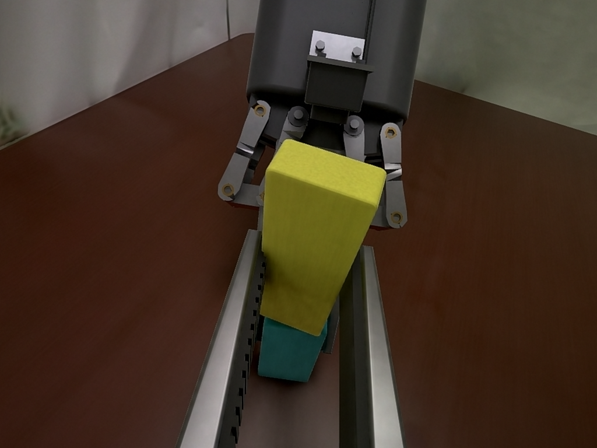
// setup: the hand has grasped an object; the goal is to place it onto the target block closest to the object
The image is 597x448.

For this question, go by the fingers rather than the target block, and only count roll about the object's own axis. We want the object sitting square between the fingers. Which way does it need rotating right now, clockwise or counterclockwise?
It needs rotating counterclockwise, by 14°.

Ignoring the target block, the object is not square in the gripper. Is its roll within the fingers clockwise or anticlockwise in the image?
Clockwise

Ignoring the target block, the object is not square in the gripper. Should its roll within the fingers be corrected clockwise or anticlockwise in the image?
Anticlockwise

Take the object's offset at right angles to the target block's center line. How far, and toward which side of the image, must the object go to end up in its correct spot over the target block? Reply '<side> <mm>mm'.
right 2mm

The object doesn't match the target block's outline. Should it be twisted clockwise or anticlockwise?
anticlockwise

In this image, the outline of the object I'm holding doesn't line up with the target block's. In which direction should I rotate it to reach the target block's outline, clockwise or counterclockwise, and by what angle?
Counterclockwise, 14°.

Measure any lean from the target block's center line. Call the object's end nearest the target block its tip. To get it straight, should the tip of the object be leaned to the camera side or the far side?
Lean it 6° to the camera side.
